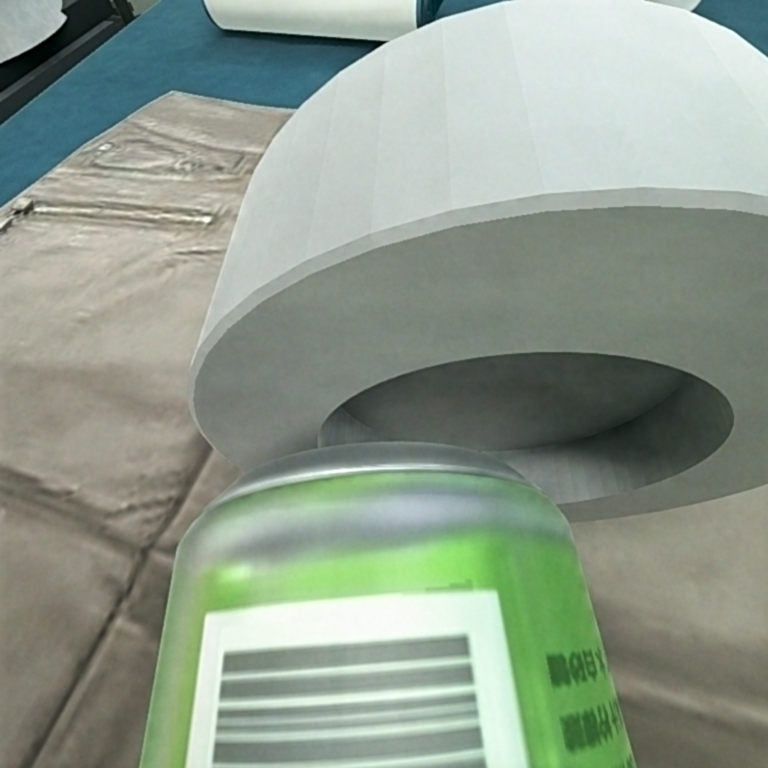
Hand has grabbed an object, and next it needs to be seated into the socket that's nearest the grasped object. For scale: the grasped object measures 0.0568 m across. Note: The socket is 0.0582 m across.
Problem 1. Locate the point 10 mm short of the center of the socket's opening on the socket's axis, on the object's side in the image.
(511, 523)
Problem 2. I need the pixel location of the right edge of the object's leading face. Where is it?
(520, 482)
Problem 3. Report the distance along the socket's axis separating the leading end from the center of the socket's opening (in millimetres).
5
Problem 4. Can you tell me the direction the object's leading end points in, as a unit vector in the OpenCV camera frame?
[-0.06, -0.86, 0.51]
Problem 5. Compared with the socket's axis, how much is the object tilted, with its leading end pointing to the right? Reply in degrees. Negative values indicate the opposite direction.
-6
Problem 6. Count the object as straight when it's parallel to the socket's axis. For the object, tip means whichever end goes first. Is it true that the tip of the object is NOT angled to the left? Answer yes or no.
no
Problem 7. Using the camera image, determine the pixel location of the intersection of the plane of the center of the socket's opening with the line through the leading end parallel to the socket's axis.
(375, 467)
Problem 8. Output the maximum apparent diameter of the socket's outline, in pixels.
416
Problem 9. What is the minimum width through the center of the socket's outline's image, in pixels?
154
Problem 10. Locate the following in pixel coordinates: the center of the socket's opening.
(504, 458)
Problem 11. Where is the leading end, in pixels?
(374, 496)
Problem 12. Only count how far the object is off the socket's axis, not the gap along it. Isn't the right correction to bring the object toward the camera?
Yes
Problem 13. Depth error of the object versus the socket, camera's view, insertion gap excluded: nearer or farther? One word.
farther
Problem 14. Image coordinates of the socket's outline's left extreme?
(322, 458)
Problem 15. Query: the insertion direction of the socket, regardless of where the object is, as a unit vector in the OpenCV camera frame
[0.04, -0.86, 0.50]
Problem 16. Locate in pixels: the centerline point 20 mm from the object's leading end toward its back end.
(381, 636)
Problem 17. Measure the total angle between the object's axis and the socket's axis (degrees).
6
